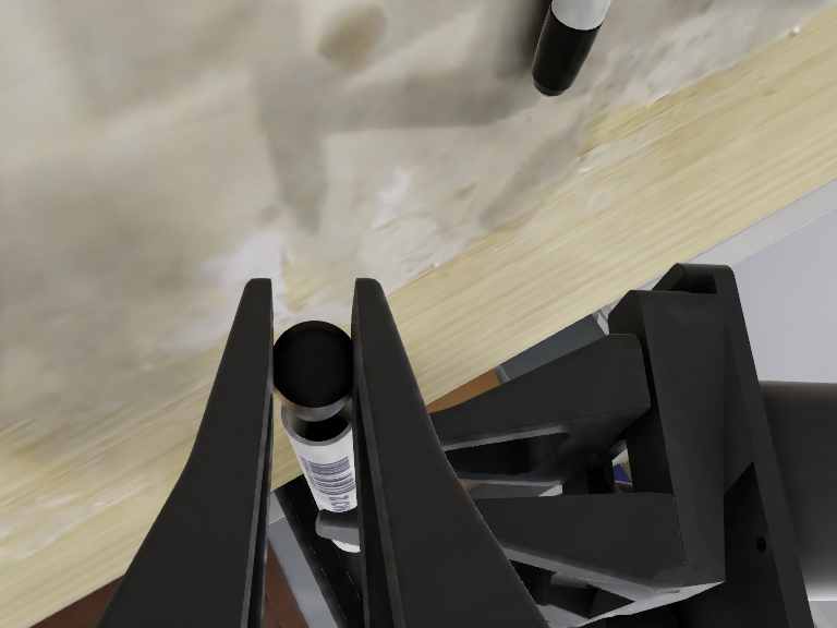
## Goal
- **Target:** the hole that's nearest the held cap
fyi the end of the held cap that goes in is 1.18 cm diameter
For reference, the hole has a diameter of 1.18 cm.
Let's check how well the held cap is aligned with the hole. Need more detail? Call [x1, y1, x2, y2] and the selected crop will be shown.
[240, 290, 460, 510]
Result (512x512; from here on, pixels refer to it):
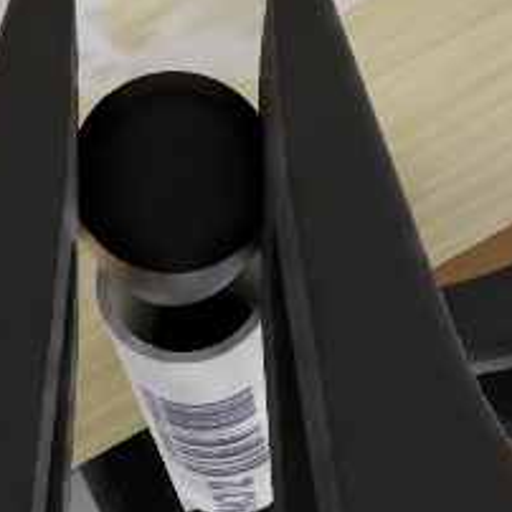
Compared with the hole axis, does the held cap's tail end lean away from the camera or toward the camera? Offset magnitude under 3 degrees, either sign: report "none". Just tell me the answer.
toward
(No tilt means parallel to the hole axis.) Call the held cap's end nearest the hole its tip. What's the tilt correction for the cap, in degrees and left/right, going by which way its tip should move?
2° right
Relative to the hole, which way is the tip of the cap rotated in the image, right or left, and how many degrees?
Left, 2 degrees
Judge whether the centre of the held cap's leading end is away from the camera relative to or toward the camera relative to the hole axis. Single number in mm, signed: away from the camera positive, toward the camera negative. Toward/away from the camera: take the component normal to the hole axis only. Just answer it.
1.5
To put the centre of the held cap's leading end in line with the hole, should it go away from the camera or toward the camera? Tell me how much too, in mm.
toward, 1.5 mm
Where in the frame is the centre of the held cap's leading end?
[174, 228]
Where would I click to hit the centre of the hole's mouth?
[185, 276]
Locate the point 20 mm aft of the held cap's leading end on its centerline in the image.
[173, 180]
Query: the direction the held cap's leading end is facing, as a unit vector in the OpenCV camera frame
[-0.11, 0.24, 0.96]
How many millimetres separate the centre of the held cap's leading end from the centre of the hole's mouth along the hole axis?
6.5 mm
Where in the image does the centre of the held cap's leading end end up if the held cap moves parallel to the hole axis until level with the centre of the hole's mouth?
[182, 257]
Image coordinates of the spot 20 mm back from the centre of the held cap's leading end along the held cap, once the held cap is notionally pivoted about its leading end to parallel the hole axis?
[143, 122]
